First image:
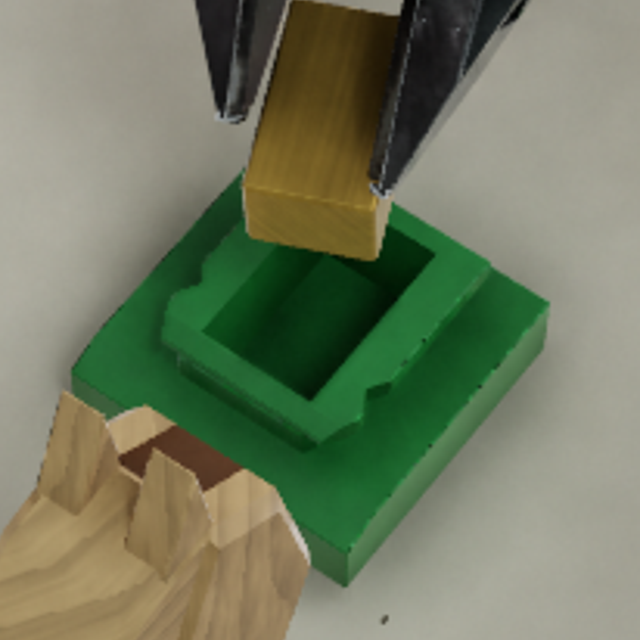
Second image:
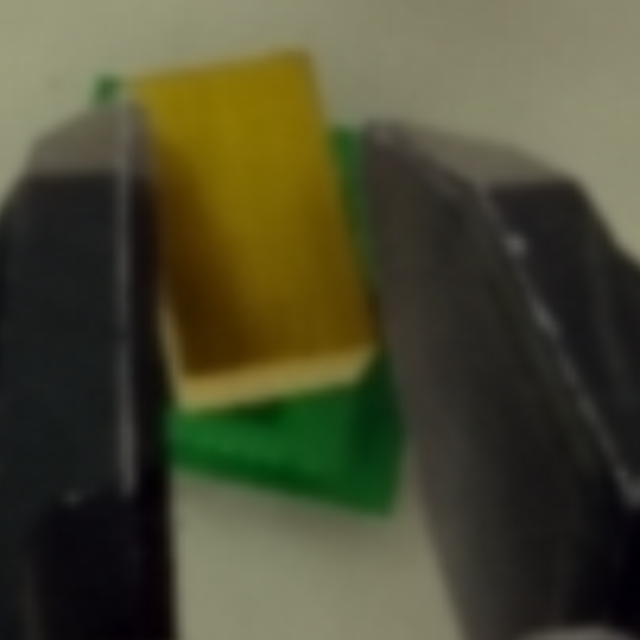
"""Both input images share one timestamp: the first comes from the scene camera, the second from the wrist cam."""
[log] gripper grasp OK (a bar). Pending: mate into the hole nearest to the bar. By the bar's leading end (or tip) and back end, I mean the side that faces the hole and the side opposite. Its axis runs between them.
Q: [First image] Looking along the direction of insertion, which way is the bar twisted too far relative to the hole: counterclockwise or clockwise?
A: counterclockwise
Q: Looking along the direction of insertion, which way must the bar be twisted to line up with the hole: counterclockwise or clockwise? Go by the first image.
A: clockwise
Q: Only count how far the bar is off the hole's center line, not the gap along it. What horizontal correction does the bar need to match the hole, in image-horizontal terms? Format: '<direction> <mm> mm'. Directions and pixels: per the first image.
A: left 1.6 mm
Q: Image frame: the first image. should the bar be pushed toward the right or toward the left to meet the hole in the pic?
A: toward the left
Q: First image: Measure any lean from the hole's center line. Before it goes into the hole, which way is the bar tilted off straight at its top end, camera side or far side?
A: Camera side
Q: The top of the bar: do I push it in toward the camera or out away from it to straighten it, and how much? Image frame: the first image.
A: Out away from the camera, 7 degrees
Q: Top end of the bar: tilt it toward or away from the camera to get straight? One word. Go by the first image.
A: away
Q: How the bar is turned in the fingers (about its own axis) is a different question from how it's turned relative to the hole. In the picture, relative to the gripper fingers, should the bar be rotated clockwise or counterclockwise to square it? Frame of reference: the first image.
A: It should be rotated clockwise.
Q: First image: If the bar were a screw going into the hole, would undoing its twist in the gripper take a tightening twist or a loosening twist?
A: It would take a tightening twist of 8 degrees.
